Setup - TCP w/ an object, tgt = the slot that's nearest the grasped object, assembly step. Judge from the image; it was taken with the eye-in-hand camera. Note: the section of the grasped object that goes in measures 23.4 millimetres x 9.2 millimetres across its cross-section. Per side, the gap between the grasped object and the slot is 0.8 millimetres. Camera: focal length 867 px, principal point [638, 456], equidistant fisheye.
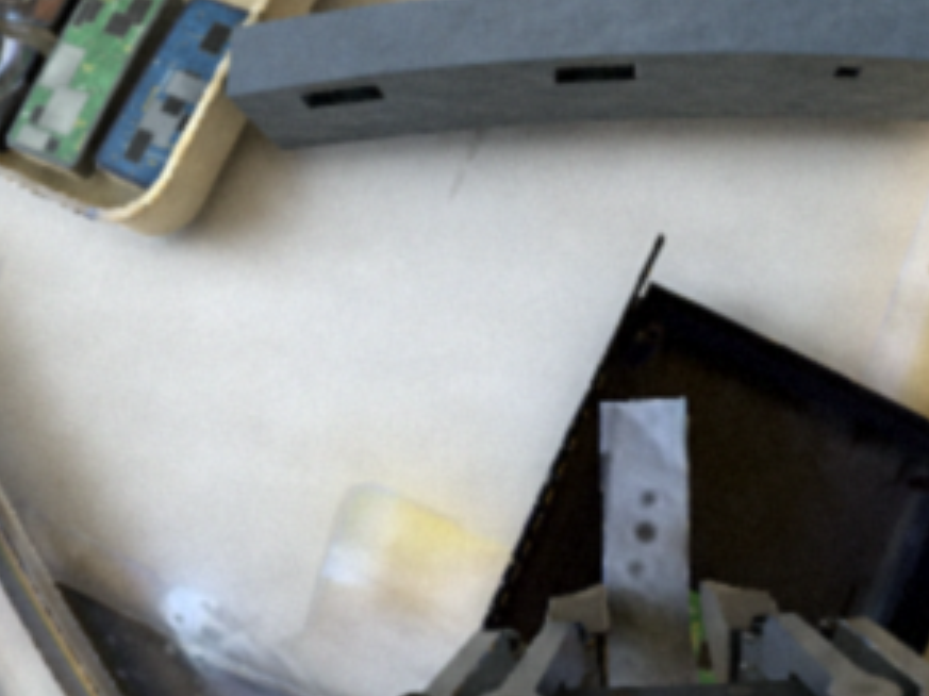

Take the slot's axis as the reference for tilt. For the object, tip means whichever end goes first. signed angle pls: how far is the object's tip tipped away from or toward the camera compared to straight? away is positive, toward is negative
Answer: +6°
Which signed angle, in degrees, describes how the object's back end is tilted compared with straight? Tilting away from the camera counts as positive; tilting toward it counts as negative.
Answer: -6°
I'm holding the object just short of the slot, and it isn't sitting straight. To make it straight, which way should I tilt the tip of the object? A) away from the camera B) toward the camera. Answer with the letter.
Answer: B
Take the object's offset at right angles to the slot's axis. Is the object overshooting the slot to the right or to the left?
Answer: right
